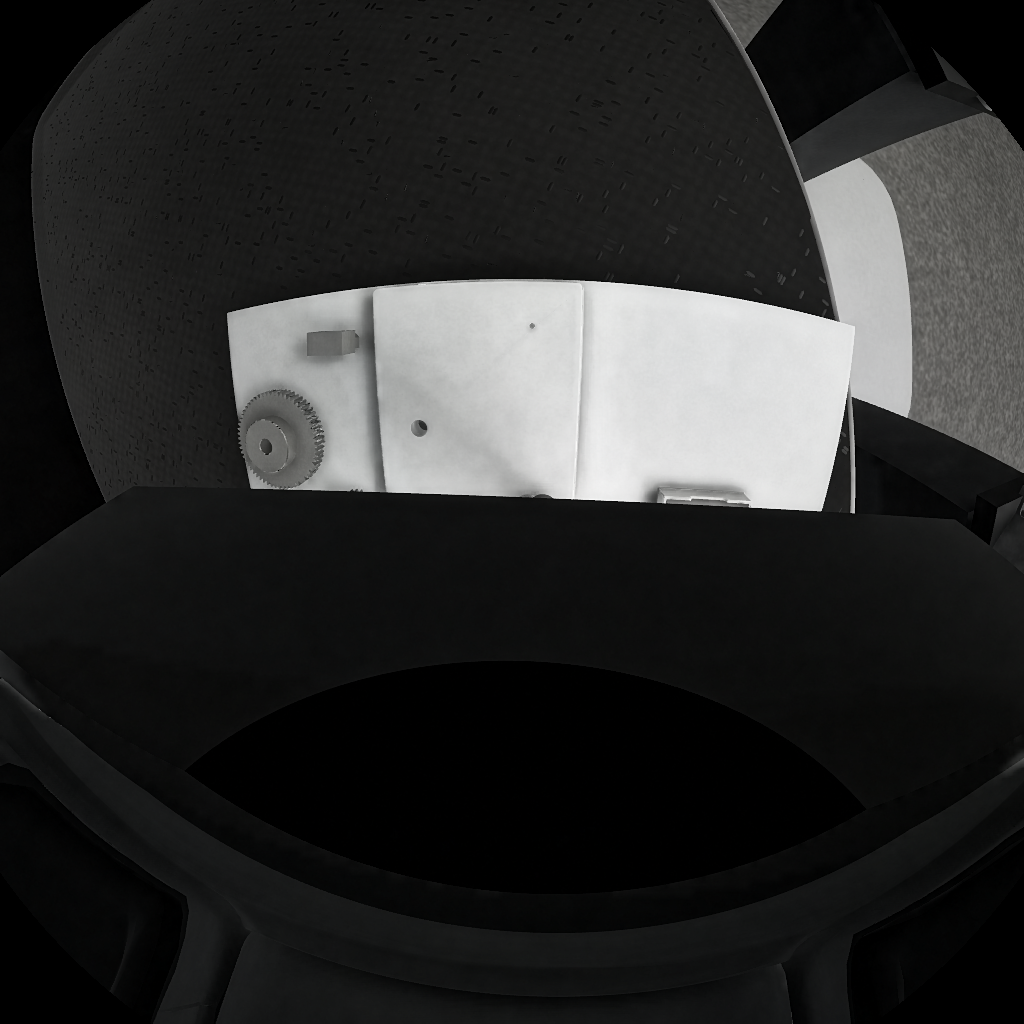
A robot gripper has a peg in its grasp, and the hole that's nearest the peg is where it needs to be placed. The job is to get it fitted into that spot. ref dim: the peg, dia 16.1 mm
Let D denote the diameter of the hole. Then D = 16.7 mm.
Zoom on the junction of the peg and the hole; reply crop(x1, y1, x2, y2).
crop(490, 430, 610, 550)
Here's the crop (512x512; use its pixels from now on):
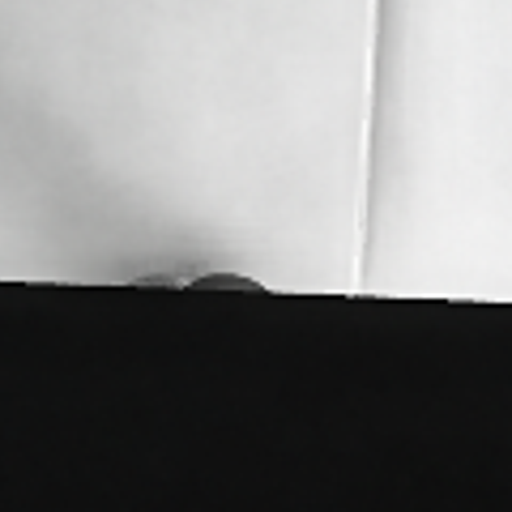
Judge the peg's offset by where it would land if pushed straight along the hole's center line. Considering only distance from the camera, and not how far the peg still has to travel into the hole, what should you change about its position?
Move it farther from the camera
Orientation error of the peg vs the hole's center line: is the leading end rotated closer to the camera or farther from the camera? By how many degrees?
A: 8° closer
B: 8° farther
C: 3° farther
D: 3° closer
B
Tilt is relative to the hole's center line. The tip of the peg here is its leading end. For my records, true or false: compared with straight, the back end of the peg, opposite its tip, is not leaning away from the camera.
True
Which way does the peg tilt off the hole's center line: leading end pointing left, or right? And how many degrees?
0°
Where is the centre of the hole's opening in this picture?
(163, 336)
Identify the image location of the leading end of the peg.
(224, 336)
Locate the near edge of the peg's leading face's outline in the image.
(231, 273)
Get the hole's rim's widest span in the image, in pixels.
132 px
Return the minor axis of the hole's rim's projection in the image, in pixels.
120 px
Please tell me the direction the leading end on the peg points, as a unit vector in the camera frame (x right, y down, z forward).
[0.08, -0.28, 0.96]
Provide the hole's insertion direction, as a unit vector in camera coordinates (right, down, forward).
[0.10, -0.41, 0.90]
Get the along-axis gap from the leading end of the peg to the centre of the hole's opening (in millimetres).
5.7 mm
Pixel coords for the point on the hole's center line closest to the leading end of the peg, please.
(161, 355)
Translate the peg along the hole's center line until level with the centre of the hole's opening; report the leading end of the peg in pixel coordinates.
(225, 317)
